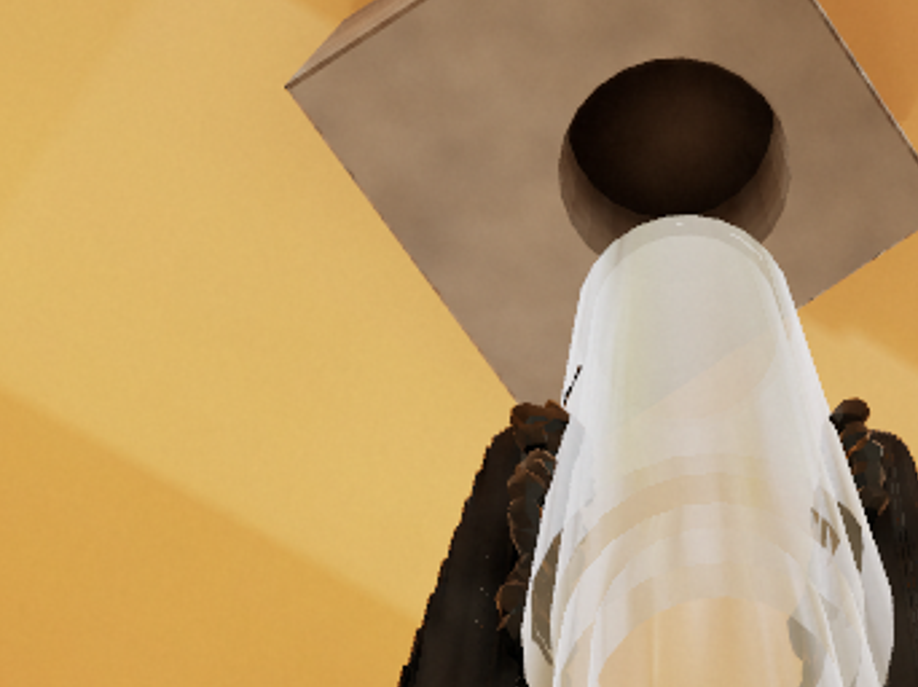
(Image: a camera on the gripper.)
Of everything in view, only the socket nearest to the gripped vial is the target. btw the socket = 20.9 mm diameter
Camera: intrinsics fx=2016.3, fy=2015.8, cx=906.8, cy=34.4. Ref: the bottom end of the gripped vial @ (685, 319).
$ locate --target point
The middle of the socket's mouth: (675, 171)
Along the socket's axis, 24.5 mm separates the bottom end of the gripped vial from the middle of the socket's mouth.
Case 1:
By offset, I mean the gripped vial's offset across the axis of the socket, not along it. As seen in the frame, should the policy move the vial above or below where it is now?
Above
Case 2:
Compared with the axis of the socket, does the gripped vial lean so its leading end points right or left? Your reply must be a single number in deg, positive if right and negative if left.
0
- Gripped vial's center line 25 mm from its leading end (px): (691, 398)
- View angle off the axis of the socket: 13 degrees
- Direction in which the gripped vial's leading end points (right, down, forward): [-0.13, -0.07, 0.99]
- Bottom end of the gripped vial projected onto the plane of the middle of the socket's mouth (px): (678, 238)
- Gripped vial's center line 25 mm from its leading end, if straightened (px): (694, 431)
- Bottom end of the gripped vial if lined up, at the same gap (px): (682, 242)
